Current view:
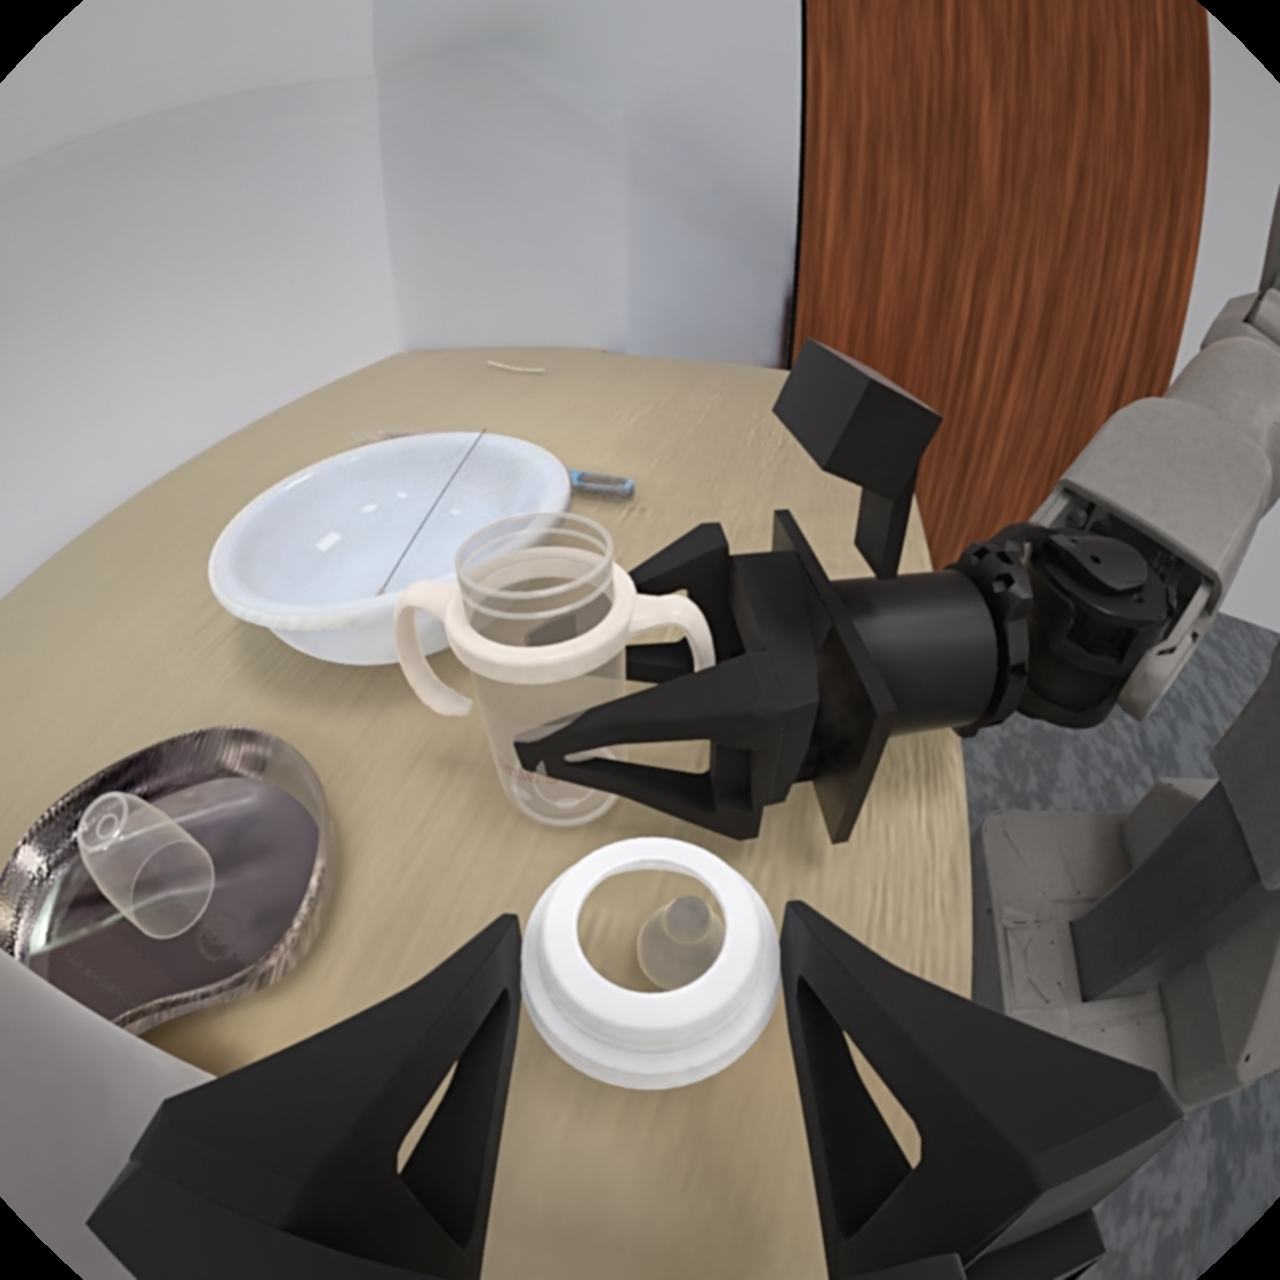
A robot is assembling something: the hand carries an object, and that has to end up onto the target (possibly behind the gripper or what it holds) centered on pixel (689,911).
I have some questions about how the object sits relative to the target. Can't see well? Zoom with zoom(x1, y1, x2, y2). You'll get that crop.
zoom(410, 820, 850, 1260)
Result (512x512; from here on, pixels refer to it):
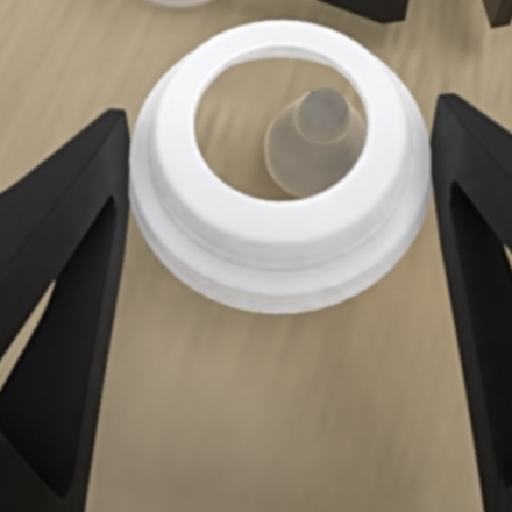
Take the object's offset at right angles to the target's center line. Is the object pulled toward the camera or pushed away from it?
pulled
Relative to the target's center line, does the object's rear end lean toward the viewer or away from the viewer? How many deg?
1 degree away
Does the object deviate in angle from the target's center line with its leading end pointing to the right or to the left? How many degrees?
0 degrees
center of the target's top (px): [325, 106]
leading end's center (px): [279, 170]
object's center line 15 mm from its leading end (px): [280, 140]
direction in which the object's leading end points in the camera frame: [0.00, 0.77, 0.64]
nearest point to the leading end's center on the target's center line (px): [331, 73]
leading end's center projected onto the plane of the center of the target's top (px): [278, 195]
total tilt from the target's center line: 1 degree
